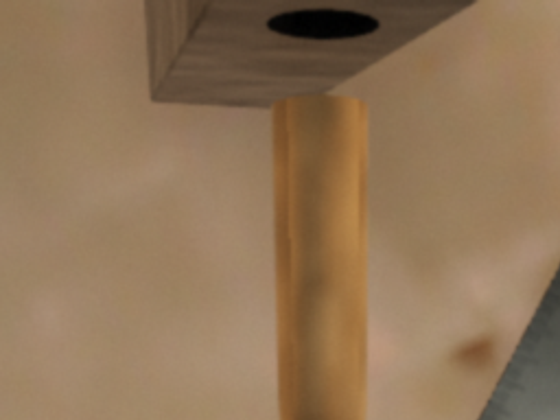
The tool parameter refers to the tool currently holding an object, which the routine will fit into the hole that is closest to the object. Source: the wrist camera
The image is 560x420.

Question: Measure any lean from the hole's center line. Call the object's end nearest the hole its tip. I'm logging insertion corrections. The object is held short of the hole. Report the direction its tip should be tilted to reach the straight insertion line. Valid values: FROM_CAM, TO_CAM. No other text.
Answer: TO_CAM
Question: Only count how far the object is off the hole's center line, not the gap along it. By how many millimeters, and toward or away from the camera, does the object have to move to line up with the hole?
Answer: 3 mm toward the camera.
